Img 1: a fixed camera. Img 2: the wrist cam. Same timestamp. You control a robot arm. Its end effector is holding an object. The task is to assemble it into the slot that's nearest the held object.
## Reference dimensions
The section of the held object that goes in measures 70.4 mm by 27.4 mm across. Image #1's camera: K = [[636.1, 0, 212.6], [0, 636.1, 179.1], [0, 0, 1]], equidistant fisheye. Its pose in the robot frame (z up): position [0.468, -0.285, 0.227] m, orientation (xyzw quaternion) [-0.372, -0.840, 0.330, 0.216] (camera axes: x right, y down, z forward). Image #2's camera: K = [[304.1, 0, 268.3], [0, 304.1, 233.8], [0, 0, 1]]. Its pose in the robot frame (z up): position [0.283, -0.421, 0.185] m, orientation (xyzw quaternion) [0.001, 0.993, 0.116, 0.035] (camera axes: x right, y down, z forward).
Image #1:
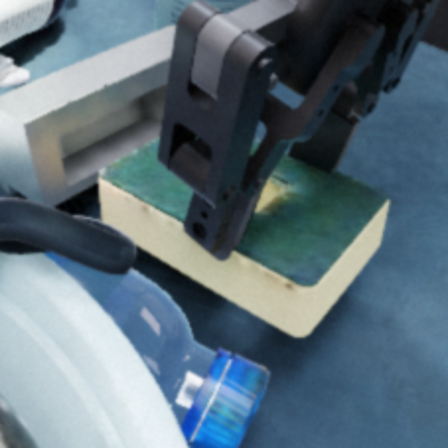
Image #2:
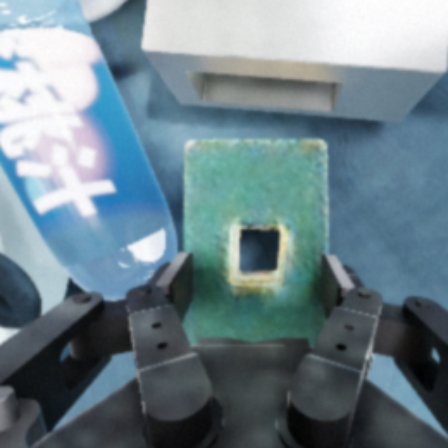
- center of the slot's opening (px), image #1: (120, 132)
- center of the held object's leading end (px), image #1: (149, 166)
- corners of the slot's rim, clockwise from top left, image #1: (56, 136), (170, 81), (176, 129), (68, 187)
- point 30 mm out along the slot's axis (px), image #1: (160, 150)
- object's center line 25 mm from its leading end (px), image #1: (188, 185)
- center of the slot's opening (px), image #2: (265, 93)
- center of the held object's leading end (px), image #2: (257, 144)
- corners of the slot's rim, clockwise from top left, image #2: (185, 70), (343, 83), (333, 111), (201, 101)
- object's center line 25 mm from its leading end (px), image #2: (257, 192)
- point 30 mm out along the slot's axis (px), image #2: (259, 153)
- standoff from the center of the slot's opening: 23 mm
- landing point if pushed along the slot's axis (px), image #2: (261, 102)
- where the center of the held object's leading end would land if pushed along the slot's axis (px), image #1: (120, 152)
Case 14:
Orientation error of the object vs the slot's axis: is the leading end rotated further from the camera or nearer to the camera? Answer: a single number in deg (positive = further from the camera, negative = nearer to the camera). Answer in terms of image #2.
-4
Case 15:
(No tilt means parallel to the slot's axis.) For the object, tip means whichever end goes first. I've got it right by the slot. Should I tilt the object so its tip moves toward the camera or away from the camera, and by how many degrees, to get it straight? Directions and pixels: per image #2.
Tip away from the camera, 4°
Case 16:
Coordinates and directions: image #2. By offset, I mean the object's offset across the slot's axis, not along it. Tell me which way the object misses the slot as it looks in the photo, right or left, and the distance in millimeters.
Left, 1 millimeter
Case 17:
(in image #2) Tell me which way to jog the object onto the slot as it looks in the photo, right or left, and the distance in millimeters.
Right, 1 millimeter
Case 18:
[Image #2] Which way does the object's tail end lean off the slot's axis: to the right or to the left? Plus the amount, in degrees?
6° right
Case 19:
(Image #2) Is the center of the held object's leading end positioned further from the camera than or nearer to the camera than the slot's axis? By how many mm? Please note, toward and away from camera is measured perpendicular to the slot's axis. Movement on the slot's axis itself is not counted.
10 mm further
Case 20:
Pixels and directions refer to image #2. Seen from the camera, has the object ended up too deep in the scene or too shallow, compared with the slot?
Too deep
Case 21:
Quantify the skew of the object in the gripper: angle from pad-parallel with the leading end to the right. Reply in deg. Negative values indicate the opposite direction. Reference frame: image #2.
-1
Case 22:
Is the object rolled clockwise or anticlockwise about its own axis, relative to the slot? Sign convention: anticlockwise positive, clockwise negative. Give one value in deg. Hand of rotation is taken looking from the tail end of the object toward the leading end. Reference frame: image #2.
-3
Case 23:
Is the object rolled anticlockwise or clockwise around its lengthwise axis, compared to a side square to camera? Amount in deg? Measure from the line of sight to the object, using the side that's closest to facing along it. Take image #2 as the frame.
1° anticlockwise
